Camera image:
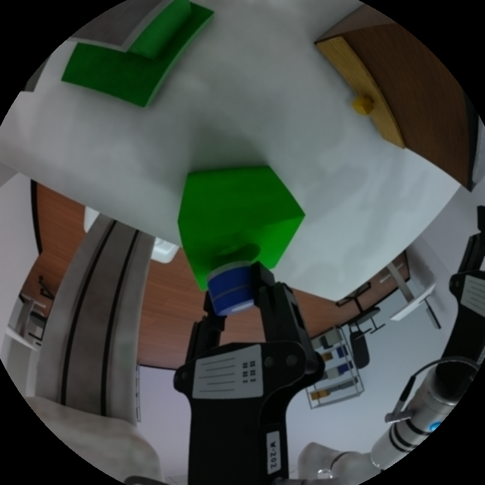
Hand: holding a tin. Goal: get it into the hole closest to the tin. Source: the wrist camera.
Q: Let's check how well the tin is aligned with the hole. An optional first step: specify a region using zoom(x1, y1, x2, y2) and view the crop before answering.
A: zoom(170, 220, 290, 340)
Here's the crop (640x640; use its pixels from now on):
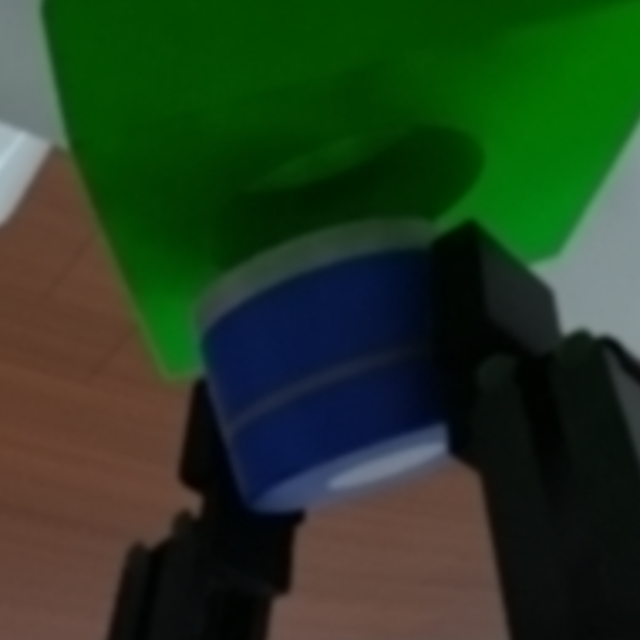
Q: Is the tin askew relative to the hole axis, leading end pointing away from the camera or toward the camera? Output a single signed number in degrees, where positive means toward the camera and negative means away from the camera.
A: -1
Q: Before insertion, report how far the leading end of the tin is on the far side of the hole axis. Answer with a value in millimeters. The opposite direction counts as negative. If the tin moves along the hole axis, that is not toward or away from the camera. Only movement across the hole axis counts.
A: -4
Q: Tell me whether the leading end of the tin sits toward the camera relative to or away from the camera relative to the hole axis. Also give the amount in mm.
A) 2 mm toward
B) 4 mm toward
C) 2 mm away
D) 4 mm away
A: B
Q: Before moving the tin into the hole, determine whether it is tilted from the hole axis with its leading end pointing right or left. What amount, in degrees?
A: right, 1°
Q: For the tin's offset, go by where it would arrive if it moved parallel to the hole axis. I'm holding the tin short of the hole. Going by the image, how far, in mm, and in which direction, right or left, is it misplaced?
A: 7 mm, left
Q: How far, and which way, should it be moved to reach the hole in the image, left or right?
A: 7 mm right
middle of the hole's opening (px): (347, 209)
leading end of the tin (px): (322, 283)
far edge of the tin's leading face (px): (339, 321)
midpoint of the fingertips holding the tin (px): (363, 347)
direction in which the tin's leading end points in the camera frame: [-0.33, -0.82, 0.46]
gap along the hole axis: 11 mm
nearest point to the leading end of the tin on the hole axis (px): (372, 275)
